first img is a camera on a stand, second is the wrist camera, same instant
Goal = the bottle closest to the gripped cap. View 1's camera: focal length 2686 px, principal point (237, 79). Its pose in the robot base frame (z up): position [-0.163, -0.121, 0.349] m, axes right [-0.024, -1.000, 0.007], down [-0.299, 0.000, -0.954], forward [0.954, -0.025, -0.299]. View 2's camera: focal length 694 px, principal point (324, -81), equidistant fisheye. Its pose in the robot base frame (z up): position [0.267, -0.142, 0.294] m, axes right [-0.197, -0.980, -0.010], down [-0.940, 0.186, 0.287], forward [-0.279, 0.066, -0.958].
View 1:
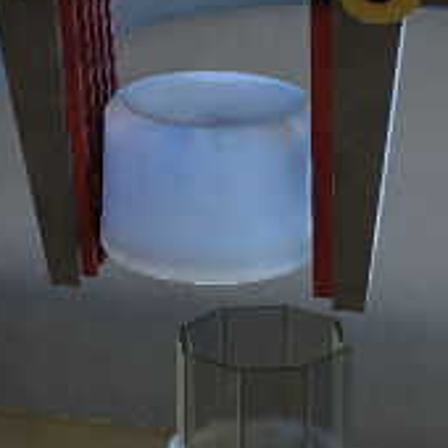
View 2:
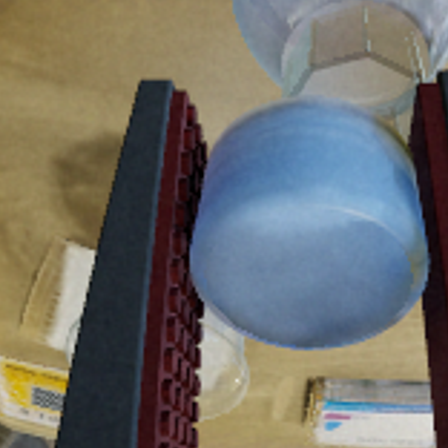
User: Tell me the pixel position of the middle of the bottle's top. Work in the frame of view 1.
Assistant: (263, 337)
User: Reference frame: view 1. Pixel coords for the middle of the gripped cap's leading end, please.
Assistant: (210, 246)
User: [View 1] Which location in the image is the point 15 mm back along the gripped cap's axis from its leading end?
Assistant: (212, 149)
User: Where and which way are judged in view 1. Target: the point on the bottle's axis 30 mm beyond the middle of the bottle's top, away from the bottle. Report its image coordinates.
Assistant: (265, 143)
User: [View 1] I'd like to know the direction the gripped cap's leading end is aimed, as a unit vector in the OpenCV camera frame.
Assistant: [-0.02, 0.95, 0.30]
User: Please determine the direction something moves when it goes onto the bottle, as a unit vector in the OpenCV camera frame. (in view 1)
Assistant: [-0.01, 0.95, 0.30]
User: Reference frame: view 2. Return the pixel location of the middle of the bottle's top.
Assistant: (357, 118)
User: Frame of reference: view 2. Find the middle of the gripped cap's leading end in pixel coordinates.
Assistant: (310, 179)
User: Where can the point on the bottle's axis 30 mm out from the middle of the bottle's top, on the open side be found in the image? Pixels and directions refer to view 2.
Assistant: (364, 238)
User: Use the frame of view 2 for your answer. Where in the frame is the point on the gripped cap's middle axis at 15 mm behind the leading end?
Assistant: (309, 245)
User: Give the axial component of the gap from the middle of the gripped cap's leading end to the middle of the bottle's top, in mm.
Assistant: 14.4
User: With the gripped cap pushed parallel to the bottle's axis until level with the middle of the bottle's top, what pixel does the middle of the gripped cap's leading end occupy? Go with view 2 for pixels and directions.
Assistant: (313, 128)
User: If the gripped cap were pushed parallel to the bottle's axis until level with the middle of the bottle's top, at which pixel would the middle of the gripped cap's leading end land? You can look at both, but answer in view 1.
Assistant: (210, 338)
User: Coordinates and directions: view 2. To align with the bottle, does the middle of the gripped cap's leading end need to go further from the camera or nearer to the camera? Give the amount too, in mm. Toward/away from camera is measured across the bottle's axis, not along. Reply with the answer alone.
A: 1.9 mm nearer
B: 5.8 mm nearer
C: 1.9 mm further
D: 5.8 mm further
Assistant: A
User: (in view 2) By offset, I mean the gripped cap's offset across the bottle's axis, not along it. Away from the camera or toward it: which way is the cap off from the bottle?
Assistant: away
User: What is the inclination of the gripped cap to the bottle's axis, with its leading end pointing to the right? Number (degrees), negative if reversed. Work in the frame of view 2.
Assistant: -1
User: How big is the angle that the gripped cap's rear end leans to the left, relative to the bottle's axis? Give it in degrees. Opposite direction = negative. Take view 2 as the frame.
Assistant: -1
